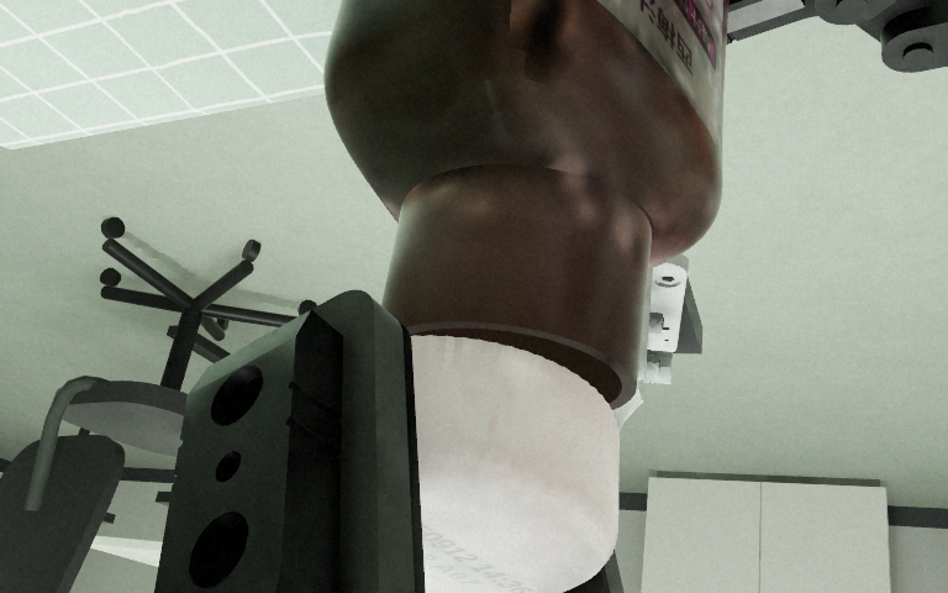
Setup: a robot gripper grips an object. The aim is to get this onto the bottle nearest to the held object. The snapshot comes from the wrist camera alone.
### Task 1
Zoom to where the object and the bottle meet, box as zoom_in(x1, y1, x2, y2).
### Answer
zoom_in(220, 43, 770, 593)
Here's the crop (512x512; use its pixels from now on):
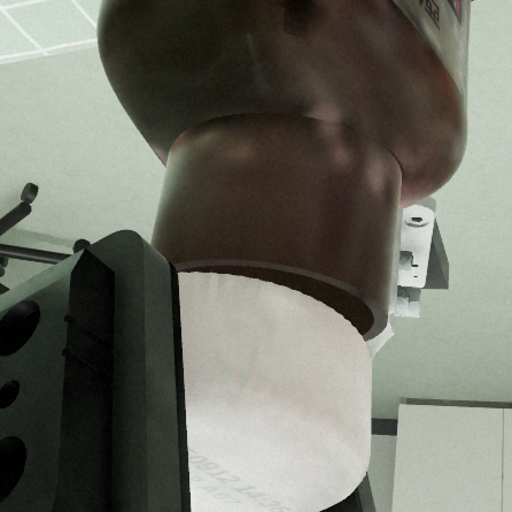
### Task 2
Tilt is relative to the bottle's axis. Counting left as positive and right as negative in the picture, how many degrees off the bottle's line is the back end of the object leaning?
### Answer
-2.6°
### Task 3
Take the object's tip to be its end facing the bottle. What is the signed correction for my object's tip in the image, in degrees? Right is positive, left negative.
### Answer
2.6°
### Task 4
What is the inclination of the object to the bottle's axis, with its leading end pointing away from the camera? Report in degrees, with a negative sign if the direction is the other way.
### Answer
13.0
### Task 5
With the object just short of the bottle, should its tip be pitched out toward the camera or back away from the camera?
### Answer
Out toward the camera
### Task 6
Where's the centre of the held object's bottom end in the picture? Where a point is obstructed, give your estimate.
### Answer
[217, 358]
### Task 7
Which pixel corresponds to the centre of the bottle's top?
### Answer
[262, 310]
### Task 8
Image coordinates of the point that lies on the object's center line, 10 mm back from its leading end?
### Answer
[209, 425]
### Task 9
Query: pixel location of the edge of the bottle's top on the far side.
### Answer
[254, 346]
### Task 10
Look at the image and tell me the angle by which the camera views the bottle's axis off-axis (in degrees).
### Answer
70.5°
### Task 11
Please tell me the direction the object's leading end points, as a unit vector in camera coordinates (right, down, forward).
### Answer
[0.09, -0.79, 0.60]
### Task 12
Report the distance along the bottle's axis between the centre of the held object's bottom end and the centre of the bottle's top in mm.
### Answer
7.5 mm
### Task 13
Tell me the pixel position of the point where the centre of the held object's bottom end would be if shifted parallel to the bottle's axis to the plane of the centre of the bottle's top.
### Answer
[225, 306]
